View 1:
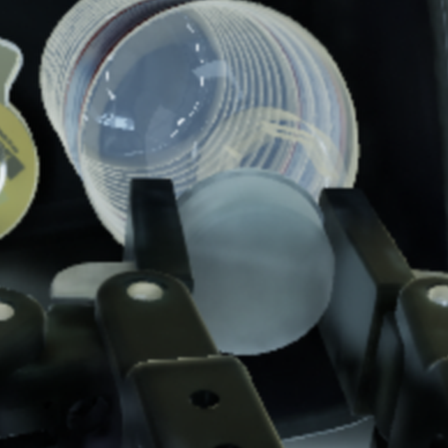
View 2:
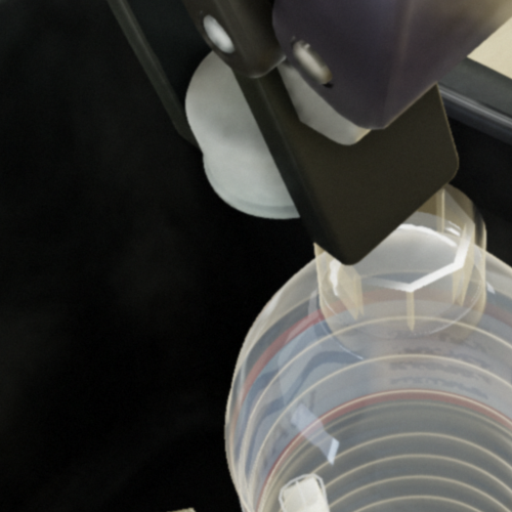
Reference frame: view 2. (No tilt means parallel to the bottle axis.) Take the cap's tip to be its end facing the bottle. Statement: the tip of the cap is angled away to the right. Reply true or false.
true

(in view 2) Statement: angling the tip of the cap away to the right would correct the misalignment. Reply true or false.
false

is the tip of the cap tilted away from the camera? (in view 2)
yes

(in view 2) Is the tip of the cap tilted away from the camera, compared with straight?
Yes

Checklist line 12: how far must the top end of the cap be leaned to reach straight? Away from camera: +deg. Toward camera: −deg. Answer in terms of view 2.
2°

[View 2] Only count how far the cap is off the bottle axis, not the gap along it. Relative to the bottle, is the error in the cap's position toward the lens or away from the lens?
Away from the lens

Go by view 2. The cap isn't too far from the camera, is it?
Yes, it is.

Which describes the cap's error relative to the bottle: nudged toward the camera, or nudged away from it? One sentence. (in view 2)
It's nudged away from the camera.

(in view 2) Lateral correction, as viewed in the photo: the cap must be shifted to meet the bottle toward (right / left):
Right

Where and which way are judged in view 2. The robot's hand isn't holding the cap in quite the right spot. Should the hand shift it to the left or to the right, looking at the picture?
It should shift it to the right.
